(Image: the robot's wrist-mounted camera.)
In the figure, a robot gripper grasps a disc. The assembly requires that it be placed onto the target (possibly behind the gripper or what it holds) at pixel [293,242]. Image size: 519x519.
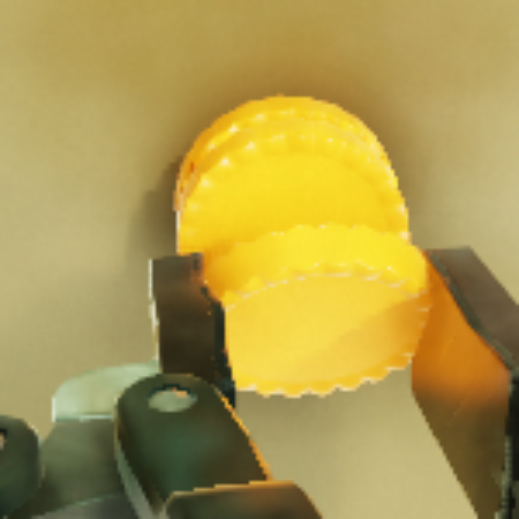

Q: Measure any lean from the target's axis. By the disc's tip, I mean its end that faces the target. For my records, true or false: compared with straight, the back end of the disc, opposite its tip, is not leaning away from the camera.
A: False
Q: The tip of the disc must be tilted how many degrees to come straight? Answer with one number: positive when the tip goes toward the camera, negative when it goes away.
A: -29°
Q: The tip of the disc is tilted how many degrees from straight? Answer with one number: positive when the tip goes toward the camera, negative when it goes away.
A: +29°
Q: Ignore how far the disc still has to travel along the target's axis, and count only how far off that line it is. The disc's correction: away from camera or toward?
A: Toward the camera.
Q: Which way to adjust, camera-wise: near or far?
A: Near.
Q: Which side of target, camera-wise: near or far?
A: Far.
